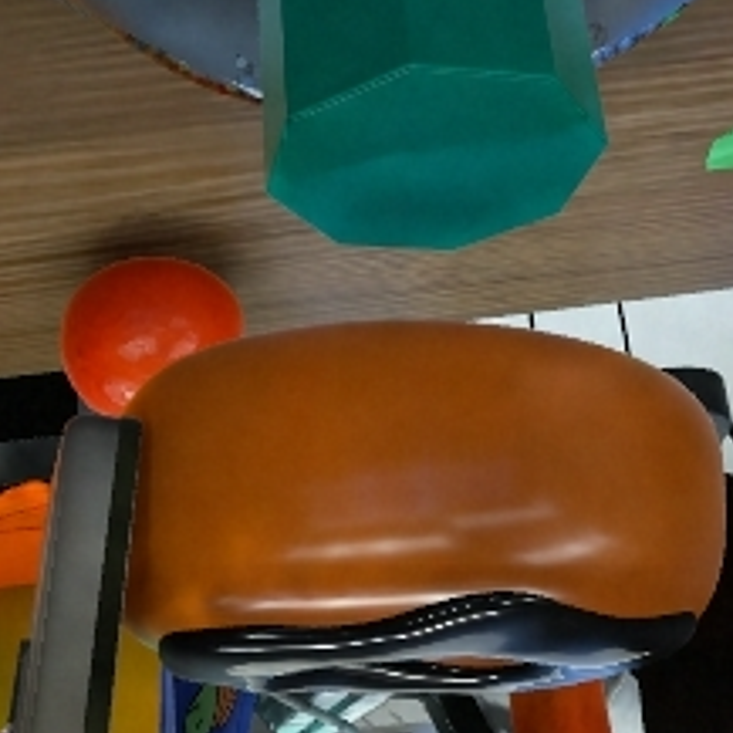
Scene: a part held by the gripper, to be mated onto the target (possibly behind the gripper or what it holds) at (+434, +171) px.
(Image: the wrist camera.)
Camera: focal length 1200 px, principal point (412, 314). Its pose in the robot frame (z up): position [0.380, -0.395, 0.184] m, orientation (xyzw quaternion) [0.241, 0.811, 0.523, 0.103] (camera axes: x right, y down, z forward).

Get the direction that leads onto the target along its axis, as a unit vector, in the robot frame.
[0.00, 0.00, -1.00]

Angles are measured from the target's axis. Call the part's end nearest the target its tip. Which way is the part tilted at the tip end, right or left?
Right

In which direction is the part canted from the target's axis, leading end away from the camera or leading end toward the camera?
toward

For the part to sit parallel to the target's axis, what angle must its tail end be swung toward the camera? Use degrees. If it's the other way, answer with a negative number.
4

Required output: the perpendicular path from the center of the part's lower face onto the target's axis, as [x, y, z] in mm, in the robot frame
[-3.6, 2.7, 0.0]

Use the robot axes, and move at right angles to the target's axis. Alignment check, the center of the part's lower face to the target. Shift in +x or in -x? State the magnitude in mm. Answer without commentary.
4 mm -x

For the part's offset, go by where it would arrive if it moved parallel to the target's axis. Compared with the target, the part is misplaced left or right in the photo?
Left

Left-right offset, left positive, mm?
4 mm

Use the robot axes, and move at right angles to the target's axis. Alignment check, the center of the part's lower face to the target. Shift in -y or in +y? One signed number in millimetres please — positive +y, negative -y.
3

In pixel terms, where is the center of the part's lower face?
(416, 400)

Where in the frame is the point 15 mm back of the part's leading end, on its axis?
(413, 543)

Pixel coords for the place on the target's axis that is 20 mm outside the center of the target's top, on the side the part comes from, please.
(451, 327)

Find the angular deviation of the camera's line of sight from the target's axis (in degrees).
58

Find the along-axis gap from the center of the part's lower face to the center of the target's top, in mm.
28

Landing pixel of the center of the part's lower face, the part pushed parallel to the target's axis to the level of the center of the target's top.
(395, 172)

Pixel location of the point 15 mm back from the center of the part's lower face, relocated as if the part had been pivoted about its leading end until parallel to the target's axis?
(429, 540)
